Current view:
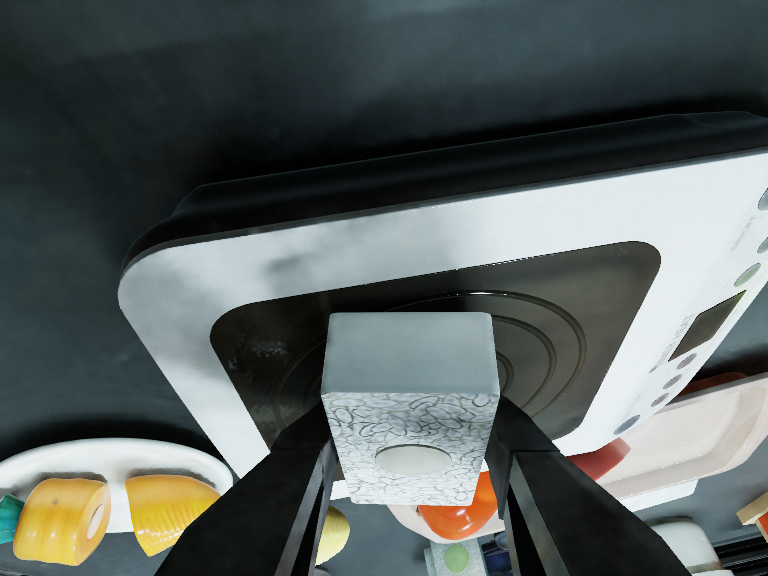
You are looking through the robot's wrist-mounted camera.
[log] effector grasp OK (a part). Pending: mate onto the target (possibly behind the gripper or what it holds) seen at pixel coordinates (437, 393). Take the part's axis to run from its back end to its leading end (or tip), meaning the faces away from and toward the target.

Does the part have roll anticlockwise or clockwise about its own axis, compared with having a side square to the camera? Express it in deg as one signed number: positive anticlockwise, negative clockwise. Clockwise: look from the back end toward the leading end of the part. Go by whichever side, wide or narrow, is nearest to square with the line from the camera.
0
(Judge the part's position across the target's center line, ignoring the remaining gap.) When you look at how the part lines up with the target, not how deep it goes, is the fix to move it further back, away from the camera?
Yes
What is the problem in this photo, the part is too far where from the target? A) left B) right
A
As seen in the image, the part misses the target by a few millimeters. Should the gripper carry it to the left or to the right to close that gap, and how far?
To the right, 7.1 mm
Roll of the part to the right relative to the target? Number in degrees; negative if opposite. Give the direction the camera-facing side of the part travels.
+1
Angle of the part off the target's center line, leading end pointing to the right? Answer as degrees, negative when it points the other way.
+11
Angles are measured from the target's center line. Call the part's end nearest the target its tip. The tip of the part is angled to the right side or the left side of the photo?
It is angled to the right side.
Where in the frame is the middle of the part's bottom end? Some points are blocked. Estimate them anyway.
(410, 388)
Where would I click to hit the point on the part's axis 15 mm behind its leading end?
(410, 439)
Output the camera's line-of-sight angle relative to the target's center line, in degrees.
62
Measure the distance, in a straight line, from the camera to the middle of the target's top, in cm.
16.7 cm
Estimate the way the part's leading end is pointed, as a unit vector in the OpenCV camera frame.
[0.03, -0.77, 0.63]
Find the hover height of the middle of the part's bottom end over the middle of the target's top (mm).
5.9
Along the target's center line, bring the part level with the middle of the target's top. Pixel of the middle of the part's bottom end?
(406, 370)
